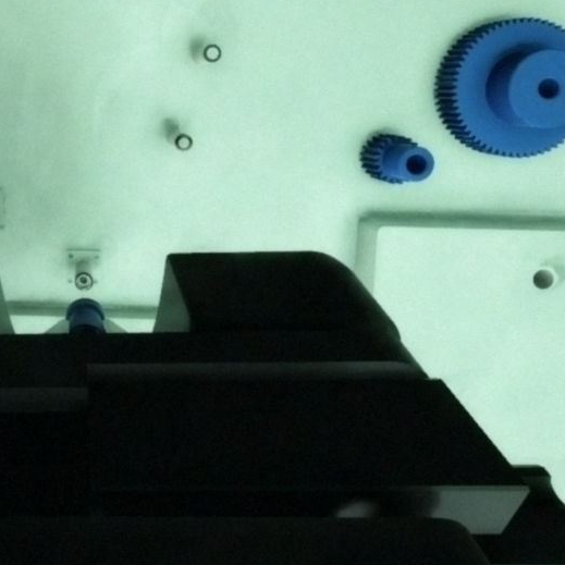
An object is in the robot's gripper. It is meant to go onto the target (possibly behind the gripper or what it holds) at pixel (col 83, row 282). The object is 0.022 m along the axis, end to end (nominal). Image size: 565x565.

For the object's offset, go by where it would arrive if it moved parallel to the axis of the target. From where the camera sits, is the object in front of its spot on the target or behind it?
in front
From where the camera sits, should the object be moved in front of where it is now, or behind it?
behind
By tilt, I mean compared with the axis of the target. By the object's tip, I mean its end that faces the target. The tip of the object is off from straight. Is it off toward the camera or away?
toward
